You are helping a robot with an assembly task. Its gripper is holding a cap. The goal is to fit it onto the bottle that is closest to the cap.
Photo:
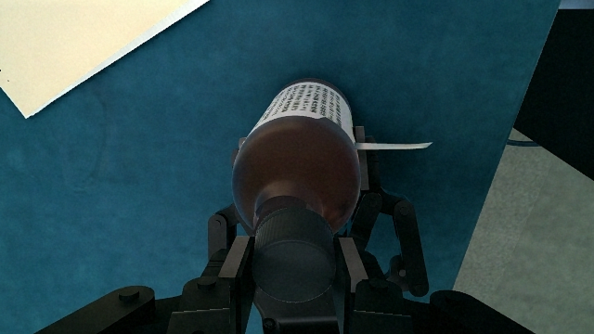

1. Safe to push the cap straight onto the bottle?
No. Tilt the cap's back end 4.7° left and 5.8° closer to the camera, pivoting on its leading end. Move the cap 4.3 mm left. Then guide it straight on.
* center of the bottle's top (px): (284, 233)
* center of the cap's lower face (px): (294, 239)
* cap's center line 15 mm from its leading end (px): (293, 265)
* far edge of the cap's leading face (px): (288, 268)
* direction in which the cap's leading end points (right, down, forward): [0.02, -0.46, 0.89]
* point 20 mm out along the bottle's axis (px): (278, 262)
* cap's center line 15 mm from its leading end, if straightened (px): (291, 261)
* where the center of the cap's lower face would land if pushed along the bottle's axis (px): (295, 235)
